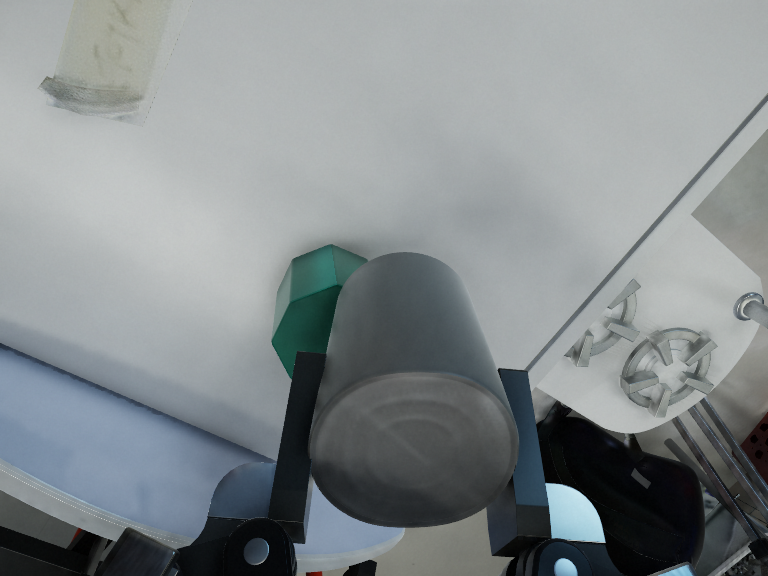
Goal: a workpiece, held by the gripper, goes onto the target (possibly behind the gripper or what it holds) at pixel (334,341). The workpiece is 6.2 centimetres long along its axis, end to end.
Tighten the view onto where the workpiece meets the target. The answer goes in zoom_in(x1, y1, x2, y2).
zoom_in(200, 110, 580, 490)
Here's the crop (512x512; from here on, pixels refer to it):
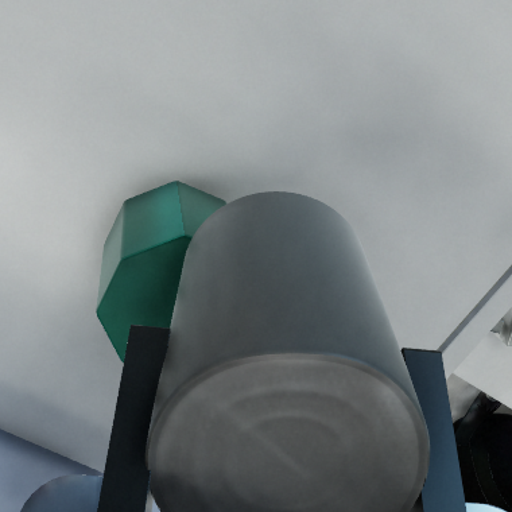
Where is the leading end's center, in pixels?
[274, 274]
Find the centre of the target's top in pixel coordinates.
[181, 312]
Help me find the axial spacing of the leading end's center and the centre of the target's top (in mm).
4 mm
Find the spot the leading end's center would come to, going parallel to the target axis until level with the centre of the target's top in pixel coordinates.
[271, 267]
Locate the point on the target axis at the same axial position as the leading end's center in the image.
[182, 320]
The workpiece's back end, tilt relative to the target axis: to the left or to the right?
Left
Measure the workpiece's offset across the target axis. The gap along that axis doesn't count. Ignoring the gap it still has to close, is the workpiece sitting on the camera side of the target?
Yes
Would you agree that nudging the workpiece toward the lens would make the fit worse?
Yes
